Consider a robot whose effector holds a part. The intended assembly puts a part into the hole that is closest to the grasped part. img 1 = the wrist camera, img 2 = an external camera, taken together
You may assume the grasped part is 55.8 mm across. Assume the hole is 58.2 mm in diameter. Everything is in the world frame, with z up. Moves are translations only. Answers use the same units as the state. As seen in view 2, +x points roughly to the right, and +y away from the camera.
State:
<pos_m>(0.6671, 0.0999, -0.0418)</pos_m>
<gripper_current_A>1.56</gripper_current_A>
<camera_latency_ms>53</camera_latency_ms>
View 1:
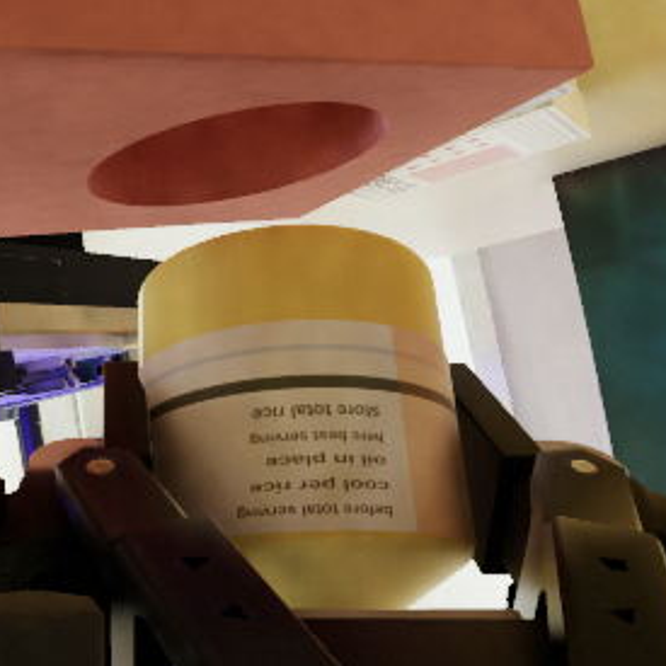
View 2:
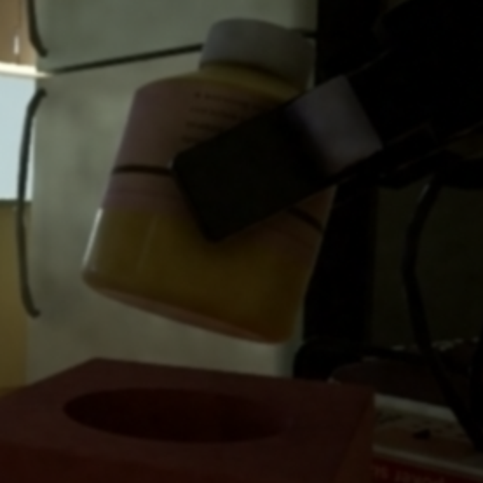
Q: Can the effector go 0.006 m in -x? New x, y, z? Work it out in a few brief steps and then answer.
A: Now at (0.6671, 0.0999, -0.0418)
Move by (-0.0060, 0.0000, 0.0000)
x: 0.6671 - 0.0060 = 0.6611
y: 0.0999 + 0.0000 = 0.0999
z: -0.0418 + 0.0000 = -0.0418
Answer: (0.6611, 0.0999, -0.0418)
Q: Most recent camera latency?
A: 53 ms
